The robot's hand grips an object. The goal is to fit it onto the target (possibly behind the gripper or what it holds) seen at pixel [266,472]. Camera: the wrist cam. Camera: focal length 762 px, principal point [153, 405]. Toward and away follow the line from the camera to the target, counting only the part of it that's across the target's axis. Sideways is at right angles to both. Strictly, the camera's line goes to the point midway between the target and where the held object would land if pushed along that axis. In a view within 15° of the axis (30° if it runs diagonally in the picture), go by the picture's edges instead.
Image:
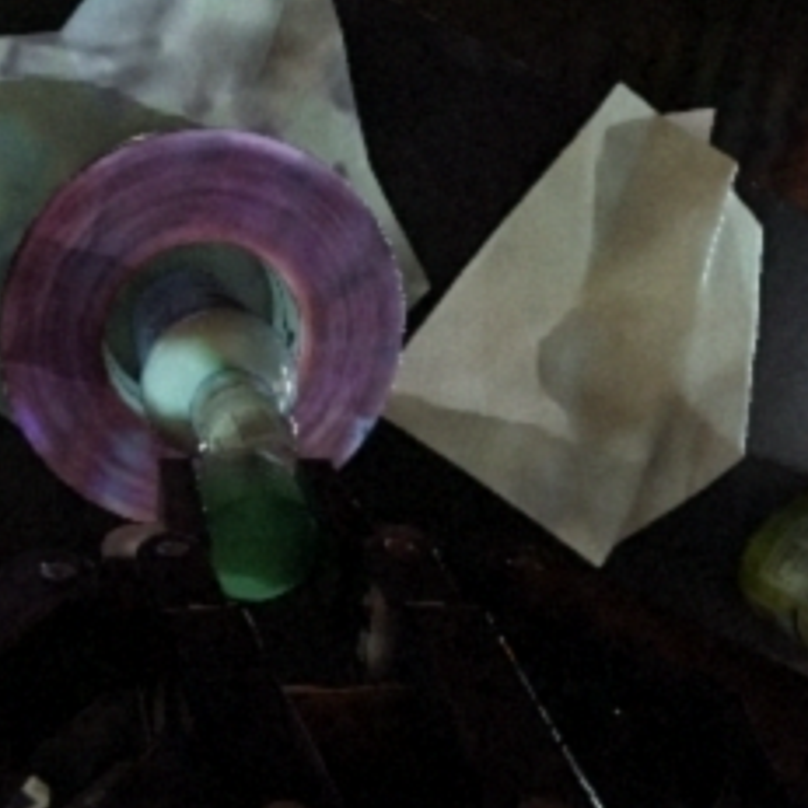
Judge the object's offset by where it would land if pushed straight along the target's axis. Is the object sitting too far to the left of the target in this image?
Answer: Yes
